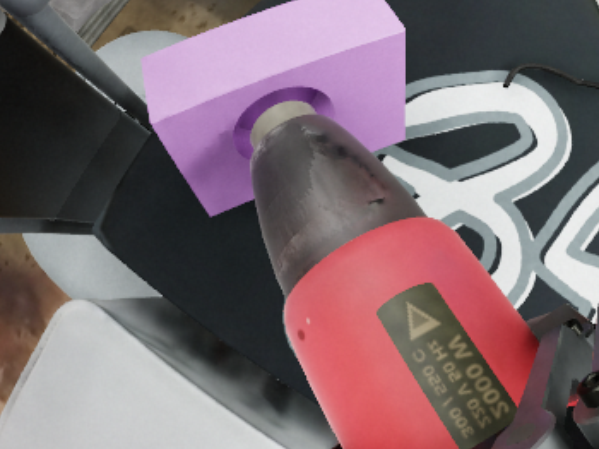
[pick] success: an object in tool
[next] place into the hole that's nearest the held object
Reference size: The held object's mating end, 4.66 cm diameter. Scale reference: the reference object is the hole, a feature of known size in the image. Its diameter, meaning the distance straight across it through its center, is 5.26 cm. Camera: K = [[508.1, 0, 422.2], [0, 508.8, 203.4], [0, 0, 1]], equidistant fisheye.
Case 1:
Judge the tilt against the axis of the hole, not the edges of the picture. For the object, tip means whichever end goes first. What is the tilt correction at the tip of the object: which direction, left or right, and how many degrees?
Right, 5°
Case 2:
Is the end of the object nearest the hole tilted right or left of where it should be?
left
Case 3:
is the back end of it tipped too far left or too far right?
right
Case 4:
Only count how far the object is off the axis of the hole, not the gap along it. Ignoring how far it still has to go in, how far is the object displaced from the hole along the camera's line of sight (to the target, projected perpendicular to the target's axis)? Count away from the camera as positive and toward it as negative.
-17.3 mm
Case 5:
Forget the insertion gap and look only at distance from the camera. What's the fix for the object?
Move it away from the camera.
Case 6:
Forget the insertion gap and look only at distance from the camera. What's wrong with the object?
Too close to the camera.
